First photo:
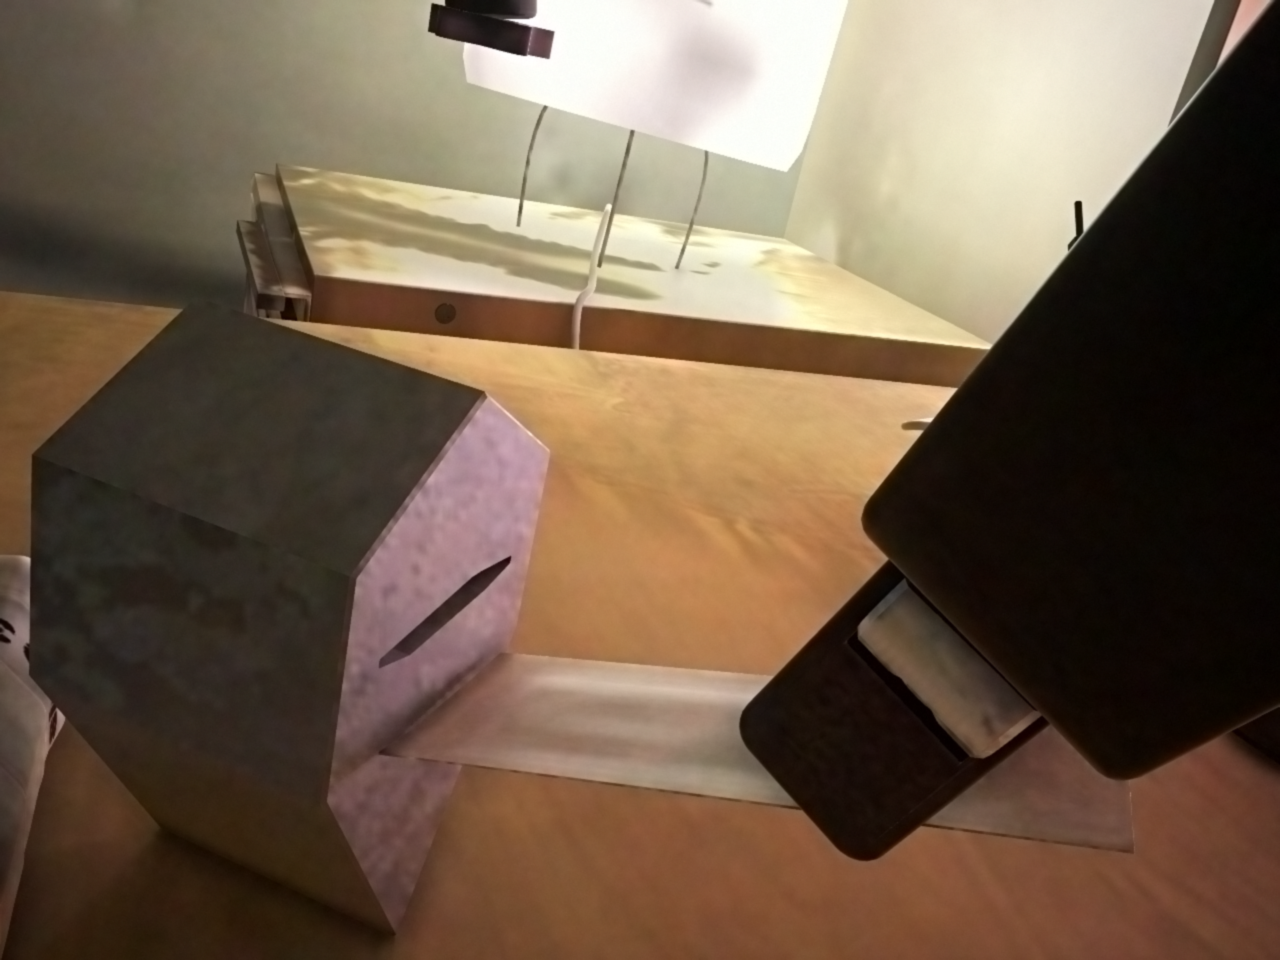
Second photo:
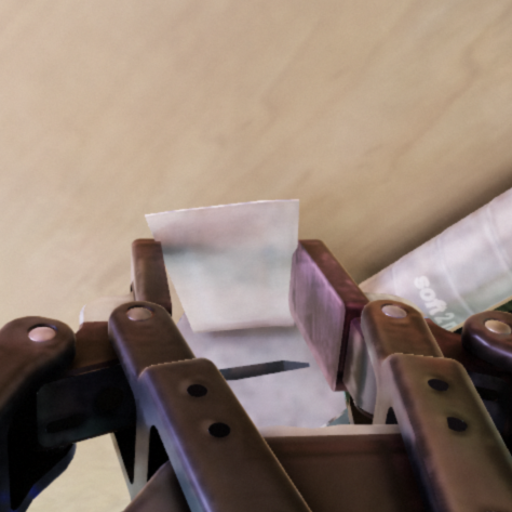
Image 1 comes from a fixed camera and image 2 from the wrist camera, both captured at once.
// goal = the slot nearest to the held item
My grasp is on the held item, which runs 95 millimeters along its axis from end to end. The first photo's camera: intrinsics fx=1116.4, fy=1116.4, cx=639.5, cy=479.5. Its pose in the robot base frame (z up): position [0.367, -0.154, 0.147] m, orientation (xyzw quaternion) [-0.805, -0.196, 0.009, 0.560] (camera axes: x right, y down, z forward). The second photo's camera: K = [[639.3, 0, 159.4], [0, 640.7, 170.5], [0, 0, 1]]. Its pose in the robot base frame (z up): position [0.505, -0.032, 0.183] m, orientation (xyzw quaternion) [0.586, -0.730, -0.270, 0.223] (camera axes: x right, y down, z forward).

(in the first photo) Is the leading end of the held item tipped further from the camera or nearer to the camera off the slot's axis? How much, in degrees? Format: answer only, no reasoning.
12° further
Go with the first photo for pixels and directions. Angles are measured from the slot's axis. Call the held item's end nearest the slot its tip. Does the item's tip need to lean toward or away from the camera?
It needs to lean toward the camera.
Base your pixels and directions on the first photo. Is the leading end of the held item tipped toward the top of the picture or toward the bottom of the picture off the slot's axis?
down
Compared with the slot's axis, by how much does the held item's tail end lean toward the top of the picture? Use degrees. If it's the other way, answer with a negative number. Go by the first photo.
+14
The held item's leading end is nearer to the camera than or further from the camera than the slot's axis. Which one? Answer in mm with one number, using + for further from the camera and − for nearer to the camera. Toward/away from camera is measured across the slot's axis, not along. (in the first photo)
+10
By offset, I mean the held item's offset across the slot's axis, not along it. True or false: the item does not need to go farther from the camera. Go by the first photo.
True
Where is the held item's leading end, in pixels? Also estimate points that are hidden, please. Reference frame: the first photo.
(445, 700)
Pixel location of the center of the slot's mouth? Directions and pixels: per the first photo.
(452, 606)
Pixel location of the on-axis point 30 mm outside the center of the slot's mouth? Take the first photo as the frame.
(640, 678)
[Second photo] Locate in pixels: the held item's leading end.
(243, 328)
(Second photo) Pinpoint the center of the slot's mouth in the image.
(250, 371)
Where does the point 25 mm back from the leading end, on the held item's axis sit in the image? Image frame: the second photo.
(239, 305)
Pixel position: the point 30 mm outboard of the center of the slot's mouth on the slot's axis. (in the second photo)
(239, 318)
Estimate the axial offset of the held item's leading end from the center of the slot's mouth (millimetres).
1
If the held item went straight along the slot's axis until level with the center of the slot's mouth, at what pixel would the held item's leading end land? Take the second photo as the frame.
(243, 330)
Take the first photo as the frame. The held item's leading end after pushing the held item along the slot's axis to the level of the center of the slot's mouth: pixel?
(438, 697)
